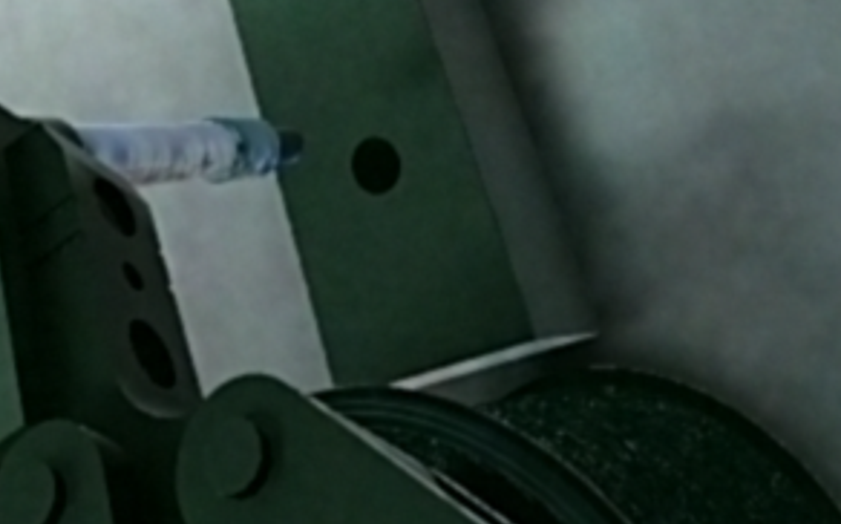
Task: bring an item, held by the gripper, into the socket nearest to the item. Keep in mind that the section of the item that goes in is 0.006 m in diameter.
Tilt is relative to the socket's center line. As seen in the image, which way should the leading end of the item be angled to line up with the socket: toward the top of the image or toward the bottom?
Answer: bottom

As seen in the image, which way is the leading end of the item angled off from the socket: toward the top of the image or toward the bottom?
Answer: top

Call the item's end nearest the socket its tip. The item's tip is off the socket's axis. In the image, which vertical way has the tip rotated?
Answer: Up

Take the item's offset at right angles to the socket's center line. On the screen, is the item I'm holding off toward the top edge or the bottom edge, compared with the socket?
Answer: top

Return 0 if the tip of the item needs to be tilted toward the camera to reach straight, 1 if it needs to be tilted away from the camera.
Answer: 0
